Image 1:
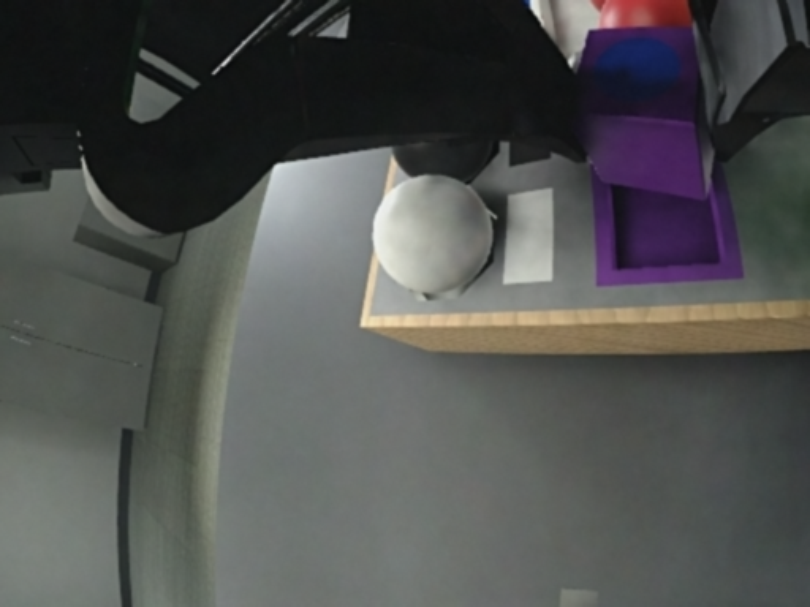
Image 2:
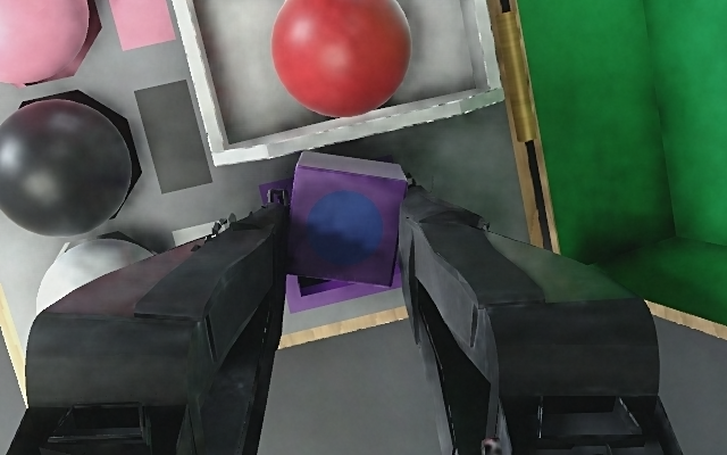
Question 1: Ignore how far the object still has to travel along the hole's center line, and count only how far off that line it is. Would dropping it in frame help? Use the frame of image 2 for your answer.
Yes
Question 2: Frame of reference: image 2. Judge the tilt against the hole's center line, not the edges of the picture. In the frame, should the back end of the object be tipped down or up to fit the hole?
up
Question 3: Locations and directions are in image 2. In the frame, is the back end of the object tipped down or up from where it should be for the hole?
down
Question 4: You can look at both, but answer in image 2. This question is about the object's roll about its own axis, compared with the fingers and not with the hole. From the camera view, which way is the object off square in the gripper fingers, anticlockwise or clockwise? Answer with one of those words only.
clockwise
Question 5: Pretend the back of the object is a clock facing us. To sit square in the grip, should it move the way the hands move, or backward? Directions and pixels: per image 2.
It should move backward, 10°.
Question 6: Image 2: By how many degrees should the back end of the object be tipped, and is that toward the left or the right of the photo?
5°, toward the right.
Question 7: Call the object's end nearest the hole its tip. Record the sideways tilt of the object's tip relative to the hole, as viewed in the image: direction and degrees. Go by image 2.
Right, 5°
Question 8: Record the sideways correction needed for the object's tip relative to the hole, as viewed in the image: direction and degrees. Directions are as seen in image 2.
Left, 5°
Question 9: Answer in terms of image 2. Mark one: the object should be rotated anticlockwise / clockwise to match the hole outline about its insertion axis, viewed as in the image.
anticlockwise
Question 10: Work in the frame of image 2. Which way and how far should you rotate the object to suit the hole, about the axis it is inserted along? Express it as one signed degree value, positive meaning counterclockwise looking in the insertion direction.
+20°
